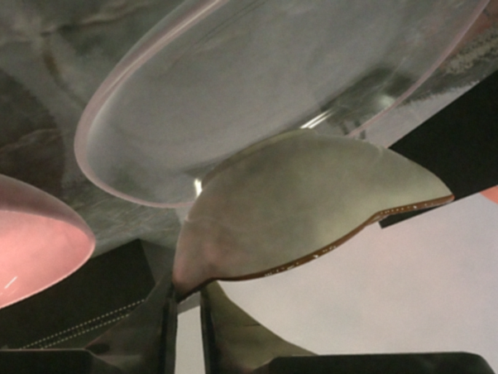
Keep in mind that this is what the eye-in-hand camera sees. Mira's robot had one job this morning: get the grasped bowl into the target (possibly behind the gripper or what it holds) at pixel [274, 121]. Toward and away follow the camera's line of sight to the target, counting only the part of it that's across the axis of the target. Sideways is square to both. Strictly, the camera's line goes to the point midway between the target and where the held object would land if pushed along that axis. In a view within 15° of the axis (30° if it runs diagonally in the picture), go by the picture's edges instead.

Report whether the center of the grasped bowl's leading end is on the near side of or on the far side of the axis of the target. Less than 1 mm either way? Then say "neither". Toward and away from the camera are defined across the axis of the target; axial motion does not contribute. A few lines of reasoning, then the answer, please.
Leading end at x=256, y=161, target at x=274, y=121
Gap along the axis ≈ 9.7 mm
Pushed straight in, it lands at x=247, y=141
Its miss has a component of 5.0 px to the far side
Scale that way ≈ 0.95 px/mm
Offset = 5.0 / 0.95 = 5.3 mm
Answer: Far side
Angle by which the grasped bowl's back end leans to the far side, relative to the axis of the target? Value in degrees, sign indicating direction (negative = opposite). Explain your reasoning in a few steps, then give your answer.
If it were straight, the grasped bowl would be seen about 72° from end-on
It's seen about 76° from end-on
Its back end leans 76 - 72 = 4° to the far side, so its leading end points to the near side
Answer: 4
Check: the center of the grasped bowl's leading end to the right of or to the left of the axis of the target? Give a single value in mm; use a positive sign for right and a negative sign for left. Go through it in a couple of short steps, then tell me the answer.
Leading end at x=256, y=161, target at x=274, y=121
Gap along the axis ≈ 9.7 mm
Pushed straight in, it lands at x=247, y=141
Its miss has a component of 33.5 px left
Scale that way ≈ 2.61 px/mm
Offset = 33.5 / 2.61 = 12.8 mm
Answer: -12.8
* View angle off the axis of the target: 67 deg
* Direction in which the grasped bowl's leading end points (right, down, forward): [-0.37, -0.92, 0.13]
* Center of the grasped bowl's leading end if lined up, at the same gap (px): x=284, y=142
